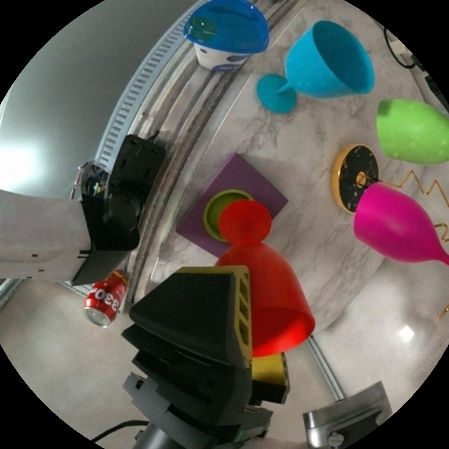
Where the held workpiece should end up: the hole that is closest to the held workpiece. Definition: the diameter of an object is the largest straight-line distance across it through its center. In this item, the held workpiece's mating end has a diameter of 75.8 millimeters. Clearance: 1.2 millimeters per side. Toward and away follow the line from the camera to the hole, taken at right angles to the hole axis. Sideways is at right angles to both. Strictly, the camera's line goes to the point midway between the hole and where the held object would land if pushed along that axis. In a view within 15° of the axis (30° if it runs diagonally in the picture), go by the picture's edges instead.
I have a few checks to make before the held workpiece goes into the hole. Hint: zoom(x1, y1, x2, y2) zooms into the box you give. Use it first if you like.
zoom(140, 160, 390, 410)
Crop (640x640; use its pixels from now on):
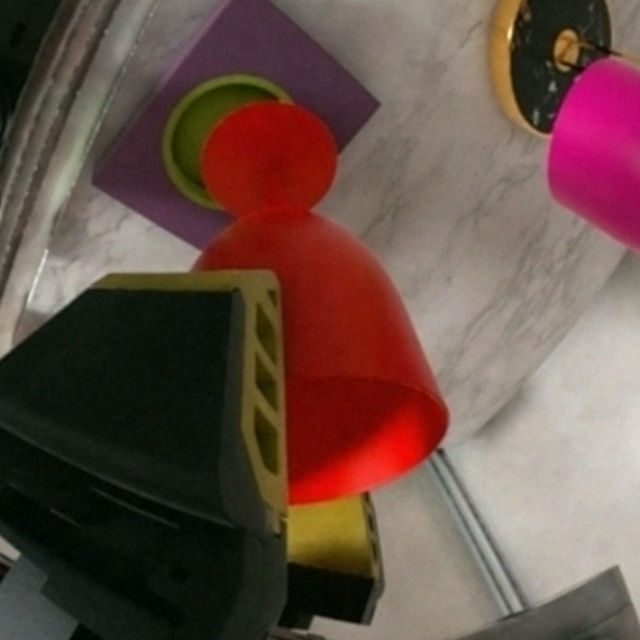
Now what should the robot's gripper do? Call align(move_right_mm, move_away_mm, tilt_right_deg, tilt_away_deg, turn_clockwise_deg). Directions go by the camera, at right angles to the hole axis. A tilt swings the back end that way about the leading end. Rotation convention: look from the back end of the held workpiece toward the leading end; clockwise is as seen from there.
align(-11.3, -8.5, 12, 1, 0)
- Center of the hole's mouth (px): (235, 146)
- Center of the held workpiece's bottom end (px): (269, 165)
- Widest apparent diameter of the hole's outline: 129 px
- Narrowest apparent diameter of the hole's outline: 119 px
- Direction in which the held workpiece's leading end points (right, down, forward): [0.05, -0.47, 0.88]
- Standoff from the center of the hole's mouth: 27.4 mm
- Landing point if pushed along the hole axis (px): (258, 148)
